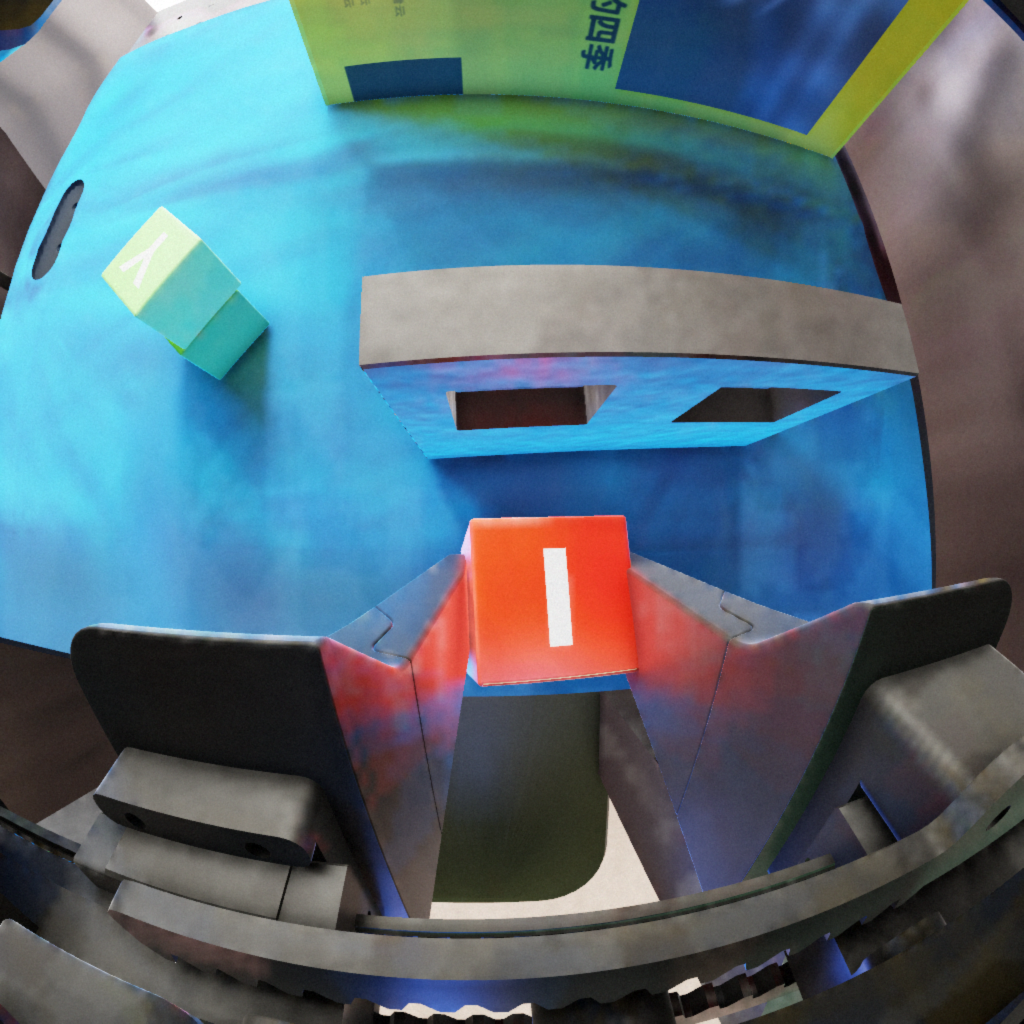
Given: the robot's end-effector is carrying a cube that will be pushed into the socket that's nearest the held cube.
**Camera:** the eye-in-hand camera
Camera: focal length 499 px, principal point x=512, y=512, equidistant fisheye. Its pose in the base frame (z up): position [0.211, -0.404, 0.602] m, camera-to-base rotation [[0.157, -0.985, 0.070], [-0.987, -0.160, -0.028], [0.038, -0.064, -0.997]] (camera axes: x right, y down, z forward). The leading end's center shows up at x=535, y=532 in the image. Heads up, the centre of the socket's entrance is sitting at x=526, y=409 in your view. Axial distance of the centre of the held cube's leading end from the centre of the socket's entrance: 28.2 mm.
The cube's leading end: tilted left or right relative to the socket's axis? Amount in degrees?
0°
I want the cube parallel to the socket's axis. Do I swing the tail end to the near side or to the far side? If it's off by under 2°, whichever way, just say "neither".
Far side
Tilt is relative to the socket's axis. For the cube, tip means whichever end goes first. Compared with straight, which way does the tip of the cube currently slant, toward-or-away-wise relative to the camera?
Away from the camera
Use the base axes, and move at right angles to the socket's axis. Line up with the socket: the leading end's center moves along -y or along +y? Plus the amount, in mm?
0.5 mm -y
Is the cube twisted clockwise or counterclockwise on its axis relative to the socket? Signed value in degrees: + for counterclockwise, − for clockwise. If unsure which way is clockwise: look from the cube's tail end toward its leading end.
-7
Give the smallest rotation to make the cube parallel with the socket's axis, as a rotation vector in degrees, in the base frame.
[2, -10, 0]
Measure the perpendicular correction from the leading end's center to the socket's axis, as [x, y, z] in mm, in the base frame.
[0.1, -0.5, -5.5]
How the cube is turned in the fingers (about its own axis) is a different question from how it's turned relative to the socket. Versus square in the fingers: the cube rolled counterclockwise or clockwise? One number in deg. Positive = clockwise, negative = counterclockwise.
7
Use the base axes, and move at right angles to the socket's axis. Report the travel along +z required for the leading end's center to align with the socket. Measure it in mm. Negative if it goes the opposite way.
-5.5
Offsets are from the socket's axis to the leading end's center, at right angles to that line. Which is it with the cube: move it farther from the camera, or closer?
Move it farther from the camera, 5.6 mm.
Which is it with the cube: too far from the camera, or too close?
Too close to the camera, 5.6 mm.
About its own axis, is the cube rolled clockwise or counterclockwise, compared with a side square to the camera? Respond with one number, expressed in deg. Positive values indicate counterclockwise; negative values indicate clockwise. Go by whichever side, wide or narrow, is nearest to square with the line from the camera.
-12
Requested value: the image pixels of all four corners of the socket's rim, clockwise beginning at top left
x=445, y=391, x=618, y=384, x=586, y=424, x=456, y=430
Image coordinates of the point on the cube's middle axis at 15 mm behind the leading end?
x=539, y=603
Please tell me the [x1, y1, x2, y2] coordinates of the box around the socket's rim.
[445, 384, 618, 430]
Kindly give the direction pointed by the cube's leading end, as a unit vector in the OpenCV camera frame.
[-0.06, -0.97, 0.25]
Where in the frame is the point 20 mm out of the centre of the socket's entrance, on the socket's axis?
x=532, y=496
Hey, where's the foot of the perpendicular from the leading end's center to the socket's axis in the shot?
x=535, y=533
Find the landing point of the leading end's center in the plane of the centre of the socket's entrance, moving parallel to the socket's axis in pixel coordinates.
x=526, y=403
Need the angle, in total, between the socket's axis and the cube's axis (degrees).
11
